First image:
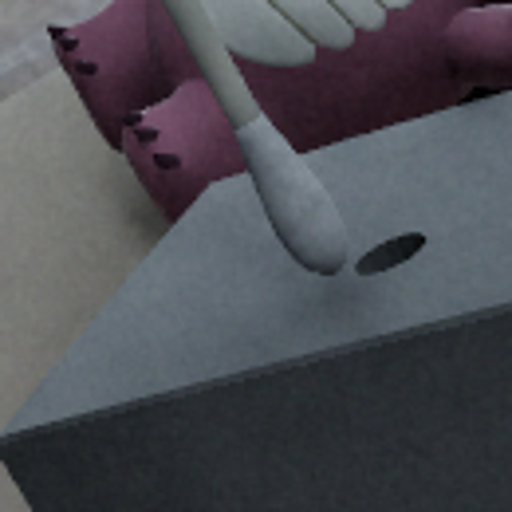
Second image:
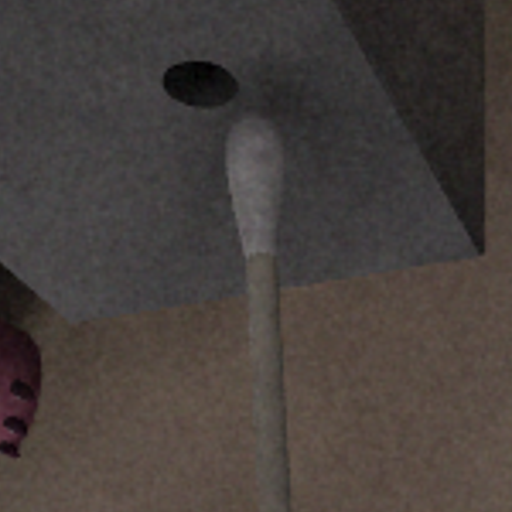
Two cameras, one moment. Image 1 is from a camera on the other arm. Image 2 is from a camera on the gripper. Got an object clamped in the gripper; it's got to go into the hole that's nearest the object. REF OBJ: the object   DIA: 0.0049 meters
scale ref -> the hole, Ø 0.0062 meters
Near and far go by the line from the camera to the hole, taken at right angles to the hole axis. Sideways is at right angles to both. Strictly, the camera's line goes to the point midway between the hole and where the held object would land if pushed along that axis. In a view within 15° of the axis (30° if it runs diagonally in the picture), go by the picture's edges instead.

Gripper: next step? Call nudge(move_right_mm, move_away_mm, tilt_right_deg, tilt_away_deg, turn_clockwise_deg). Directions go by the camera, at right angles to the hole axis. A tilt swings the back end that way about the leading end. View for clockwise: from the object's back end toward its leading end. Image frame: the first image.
nudge(4.4, 1.5, 5, 3, 0)
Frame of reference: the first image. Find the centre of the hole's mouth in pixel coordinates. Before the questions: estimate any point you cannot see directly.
(390, 253)
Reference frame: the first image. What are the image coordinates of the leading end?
(336, 271)
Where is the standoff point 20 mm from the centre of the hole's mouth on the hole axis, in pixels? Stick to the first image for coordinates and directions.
(288, 21)
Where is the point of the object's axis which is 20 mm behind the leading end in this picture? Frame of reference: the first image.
(207, 51)
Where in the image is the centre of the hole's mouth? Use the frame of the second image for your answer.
(200, 84)
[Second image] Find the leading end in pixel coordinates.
(253, 110)
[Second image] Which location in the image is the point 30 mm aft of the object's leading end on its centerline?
(271, 447)
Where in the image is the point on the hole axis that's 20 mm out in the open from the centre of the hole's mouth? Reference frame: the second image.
(181, 300)
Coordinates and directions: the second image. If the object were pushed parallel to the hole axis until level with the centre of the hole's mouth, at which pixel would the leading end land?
(254, 98)
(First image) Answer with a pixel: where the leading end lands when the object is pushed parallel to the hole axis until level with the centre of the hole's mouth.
(342, 284)
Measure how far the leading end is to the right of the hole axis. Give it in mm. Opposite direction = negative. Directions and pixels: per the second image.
4.6
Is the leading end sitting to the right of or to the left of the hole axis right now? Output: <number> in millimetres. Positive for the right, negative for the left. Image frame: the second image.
4.6
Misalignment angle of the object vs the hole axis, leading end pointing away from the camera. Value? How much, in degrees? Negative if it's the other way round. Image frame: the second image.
-1
